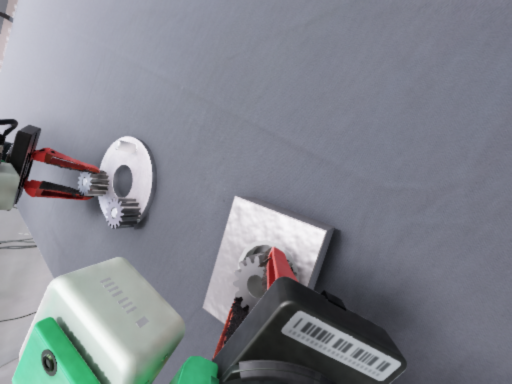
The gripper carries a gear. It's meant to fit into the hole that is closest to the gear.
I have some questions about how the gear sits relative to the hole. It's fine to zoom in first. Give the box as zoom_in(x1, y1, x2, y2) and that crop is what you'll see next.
zoom_in(210, 210, 350, 350)
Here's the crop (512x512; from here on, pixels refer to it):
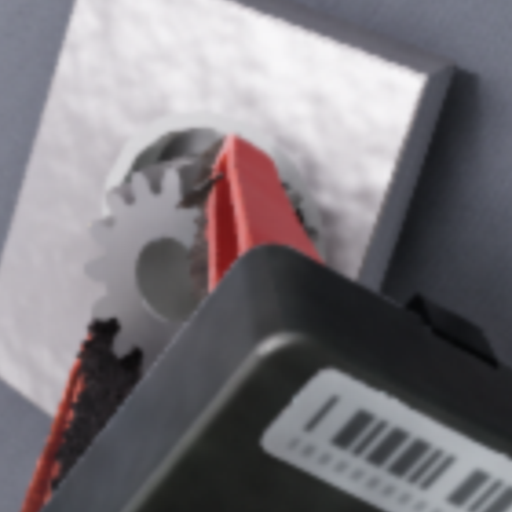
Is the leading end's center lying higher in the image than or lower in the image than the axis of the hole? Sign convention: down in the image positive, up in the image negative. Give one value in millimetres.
1
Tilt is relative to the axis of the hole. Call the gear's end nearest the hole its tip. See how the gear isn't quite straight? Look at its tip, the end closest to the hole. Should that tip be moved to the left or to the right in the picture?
Left
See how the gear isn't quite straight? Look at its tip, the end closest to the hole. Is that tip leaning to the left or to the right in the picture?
Right
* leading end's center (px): [232, 248]
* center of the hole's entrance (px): [205, 235]
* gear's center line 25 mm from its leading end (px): [169, 279]
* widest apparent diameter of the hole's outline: 227 px
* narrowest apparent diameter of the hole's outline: 184 px
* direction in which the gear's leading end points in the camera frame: [0.55, 0.08, 0.83]
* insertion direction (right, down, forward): [0.47, 0.05, 0.88]
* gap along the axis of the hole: 3 mm
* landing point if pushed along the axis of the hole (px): [238, 244]
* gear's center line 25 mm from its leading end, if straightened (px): [180, 286]
